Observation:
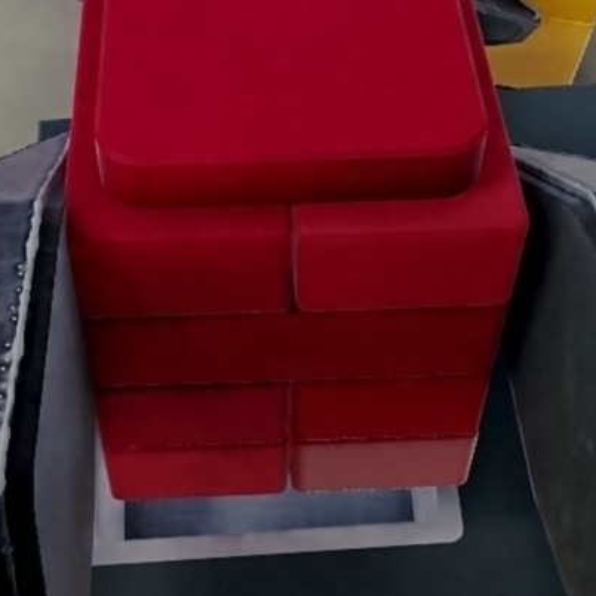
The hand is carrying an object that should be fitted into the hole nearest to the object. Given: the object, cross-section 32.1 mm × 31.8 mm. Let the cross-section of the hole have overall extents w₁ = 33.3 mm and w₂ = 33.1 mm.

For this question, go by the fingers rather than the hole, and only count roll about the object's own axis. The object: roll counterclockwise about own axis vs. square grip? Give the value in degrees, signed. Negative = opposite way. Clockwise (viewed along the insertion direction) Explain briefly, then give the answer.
Across its lower end, its midline runs from (117, 347) to (440, 334)
Square in the fingers, that would run from (117, 347) to (440, 334)
So it's rolled about 0°
Answer: 0
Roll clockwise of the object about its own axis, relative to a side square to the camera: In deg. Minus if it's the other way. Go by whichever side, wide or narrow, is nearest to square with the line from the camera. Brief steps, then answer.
Across its lower end, its midline runs from (117, 347) to (440, 334)
Square to the camera, that would run from (117, 337) to (442, 344)
So it's rolled about 4° counterclockwise
Answer: -4
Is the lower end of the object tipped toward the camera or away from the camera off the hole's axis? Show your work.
If it were straight, the object would be seen about 17° from end-on
It's seen about 32° from end-on
Its upper end leans 32 - 17 = 15° away from the camera, so its lower end points toward the camera
Answer: Toward
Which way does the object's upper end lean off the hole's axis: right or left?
Right
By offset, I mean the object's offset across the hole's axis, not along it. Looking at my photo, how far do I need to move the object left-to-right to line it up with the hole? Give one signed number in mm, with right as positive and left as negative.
-2.3 mm
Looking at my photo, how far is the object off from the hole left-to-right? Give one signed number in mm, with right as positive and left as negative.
+2.3 mm
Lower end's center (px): (279, 341)
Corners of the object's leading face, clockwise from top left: (122, 219), (418, 208), (468, 487), (110, 502)
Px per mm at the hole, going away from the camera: 9.6
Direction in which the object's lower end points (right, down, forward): [0.01, 0.72, 0.69]
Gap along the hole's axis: 6.7 mm
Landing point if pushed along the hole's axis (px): (279, 361)
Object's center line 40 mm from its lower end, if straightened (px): (274, 166)
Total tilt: 15°
